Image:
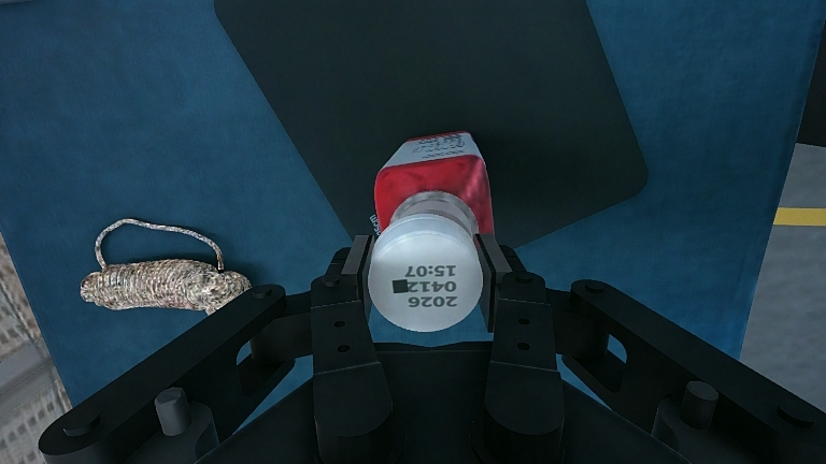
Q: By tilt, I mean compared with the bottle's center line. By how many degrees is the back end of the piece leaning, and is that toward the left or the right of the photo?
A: 6°, toward the right.

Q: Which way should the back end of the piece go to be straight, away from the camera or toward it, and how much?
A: Toward the camera, 3 degrees.

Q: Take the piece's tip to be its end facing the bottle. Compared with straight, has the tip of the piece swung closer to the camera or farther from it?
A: closer

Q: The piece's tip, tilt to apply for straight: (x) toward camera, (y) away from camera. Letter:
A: y

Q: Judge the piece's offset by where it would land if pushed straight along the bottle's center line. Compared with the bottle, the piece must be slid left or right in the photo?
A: Right

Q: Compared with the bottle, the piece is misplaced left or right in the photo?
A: Left

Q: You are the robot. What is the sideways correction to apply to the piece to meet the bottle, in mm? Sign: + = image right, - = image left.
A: +2.1 mm

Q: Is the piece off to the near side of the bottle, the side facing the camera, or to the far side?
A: far

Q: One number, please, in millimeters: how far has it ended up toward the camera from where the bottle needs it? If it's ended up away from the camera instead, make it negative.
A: -1.1 mm
